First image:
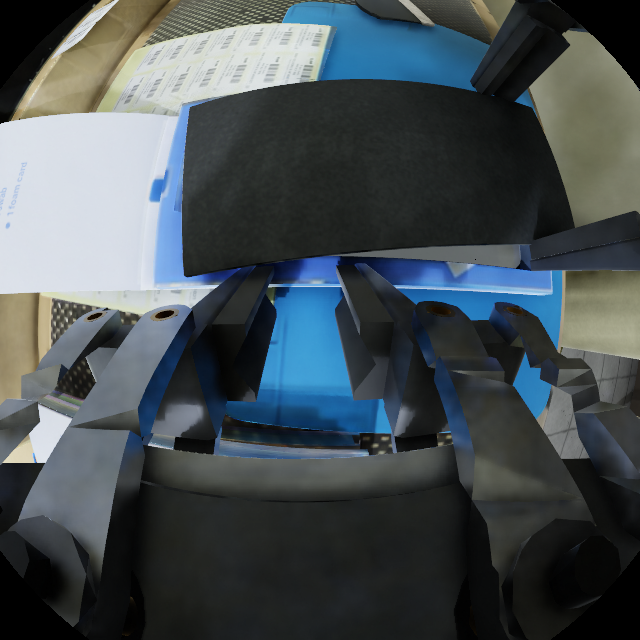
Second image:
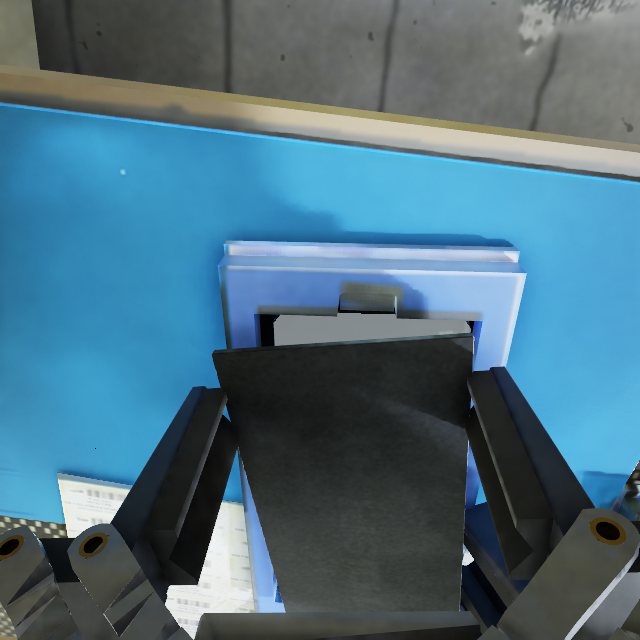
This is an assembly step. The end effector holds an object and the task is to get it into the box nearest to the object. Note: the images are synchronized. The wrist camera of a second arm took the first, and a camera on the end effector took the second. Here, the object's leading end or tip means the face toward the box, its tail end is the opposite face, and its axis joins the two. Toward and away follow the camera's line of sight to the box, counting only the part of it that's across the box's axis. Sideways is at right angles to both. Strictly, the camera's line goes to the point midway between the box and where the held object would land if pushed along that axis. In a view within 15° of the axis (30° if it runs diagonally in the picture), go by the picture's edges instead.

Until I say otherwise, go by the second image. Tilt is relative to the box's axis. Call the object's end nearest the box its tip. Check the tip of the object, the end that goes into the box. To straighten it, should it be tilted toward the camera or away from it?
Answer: Away from it

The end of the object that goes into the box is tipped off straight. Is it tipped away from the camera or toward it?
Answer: toward

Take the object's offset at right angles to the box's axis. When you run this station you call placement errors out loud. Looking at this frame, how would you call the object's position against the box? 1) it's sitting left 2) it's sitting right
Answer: 2

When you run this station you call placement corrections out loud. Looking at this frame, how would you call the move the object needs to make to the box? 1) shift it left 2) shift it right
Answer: 1

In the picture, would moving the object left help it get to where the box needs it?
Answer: Yes

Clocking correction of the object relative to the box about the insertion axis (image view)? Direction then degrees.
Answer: CW 7 deg

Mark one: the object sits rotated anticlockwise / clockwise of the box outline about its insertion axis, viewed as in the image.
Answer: anticlockwise

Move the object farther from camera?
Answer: Yes

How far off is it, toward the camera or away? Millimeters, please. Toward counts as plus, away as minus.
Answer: +4.2 mm

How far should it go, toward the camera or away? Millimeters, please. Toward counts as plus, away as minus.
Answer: -4.2 mm
